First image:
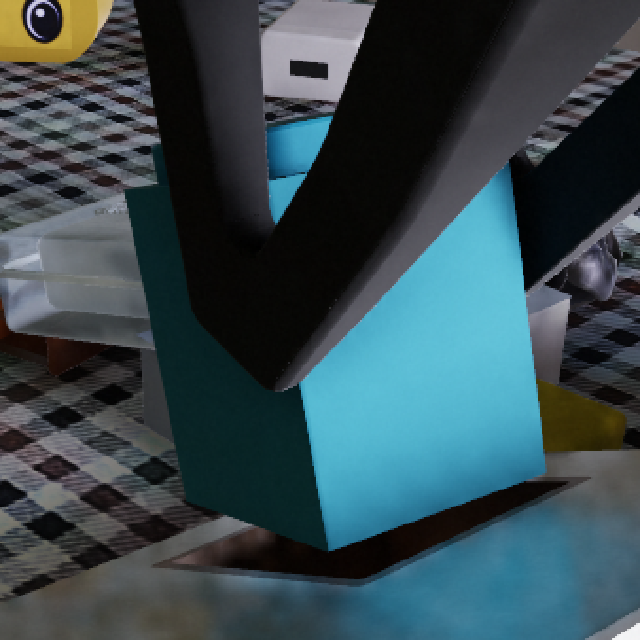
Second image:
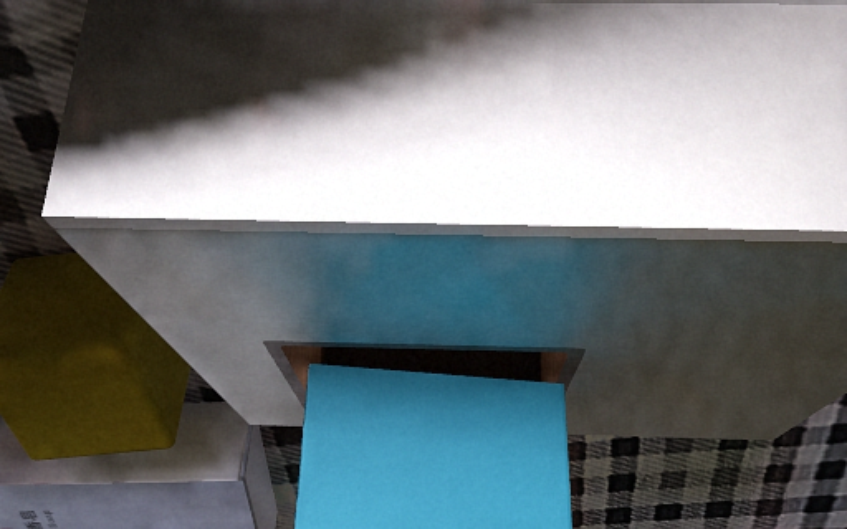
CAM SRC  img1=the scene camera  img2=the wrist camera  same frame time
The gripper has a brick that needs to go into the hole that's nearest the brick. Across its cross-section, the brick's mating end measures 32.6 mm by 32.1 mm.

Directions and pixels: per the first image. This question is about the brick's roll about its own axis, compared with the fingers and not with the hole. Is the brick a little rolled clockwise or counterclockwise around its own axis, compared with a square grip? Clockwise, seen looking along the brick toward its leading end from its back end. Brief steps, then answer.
Across its leading end, its midline runs from [248, 527] to [462, 453]
Square in the fingers, that would run from [258, 530] to [452, 451]
So it's rolled about 7° clockwise
=> clockwise

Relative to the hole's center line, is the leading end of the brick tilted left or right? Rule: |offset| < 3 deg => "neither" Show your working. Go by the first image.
Leading end at [360, 488]
30 mm back along its center line: [325, 239]
If it were straight, that would be at [306, 241]
The difference has a component of 19.1 px right
At about 8.69 px/mm, that's 19.1 / 8.69 = 2.2 mm
Its back end leans asin(2.2 / 30) = 4° that way, so its leading end points left
=> left

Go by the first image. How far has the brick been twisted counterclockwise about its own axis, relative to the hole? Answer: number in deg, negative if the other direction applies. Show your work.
Across its leading end, its midline runs from [248, 527] to [462, 453]
Matched to the hole, that would run from [260, 530] to [449, 451]
So it's rolled about 8° clockwise
=> -8

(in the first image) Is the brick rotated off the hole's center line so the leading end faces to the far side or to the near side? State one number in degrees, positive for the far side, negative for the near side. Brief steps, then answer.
If it were straight, the brick would be seen about 79° from end-on
It's seen about 73° from end-on
Its back end leans 79 - 73 = 6° to the near side, so its leading end points to the far side
=> 6

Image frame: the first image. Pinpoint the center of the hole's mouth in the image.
[366, 522]

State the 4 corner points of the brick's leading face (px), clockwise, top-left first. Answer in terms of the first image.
[180, 504], [385, 437], [552, 471], [328, 555]

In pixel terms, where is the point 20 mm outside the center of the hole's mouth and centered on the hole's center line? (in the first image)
[331, 361]

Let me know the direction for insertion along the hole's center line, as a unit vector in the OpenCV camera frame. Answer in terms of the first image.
[0.22, 0.96, 0.16]

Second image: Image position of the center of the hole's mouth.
[426, 385]

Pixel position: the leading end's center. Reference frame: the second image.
[422, 415]

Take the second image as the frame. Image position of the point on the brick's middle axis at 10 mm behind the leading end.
[420, 487]

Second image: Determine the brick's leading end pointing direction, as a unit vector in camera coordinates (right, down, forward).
[0.03, -0.87, 0.48]

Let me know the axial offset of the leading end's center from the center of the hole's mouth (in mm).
4.2 mm

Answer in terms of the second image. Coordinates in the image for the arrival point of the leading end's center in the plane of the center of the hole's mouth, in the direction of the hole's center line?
[424, 385]

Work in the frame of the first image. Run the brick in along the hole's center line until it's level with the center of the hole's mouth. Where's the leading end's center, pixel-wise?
[368, 522]

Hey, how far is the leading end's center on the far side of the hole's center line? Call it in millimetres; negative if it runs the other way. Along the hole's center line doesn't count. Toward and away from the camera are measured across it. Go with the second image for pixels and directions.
0.1
